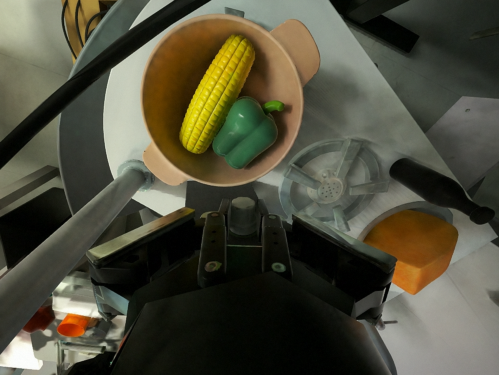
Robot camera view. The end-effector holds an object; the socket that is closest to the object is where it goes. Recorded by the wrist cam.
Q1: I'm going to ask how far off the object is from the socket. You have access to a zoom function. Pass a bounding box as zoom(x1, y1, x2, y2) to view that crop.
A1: zoom(180, 170, 280, 270)
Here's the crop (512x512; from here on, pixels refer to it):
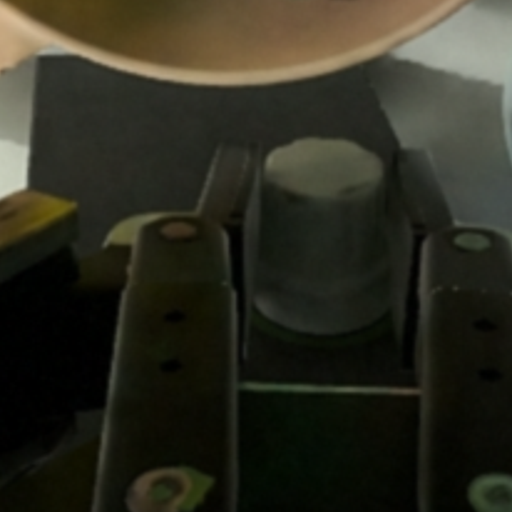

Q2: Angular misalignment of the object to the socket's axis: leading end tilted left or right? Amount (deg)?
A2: 3° right

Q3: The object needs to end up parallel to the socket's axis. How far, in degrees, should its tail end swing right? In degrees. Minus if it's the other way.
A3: 3
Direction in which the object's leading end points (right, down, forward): [-0.02, 0.89, 0.46]
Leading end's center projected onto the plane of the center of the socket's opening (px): (321, 299)
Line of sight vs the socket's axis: 51°

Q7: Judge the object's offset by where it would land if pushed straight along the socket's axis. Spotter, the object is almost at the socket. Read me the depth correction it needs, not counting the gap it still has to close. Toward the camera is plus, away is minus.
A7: -4.6 mm

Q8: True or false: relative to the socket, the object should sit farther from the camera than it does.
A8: True
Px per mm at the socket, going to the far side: 3.7
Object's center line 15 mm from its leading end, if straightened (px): (327, 214)
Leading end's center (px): (322, 287)
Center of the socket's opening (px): (321, 281)
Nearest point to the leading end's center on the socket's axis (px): (321, 270)
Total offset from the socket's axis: 4.6 mm
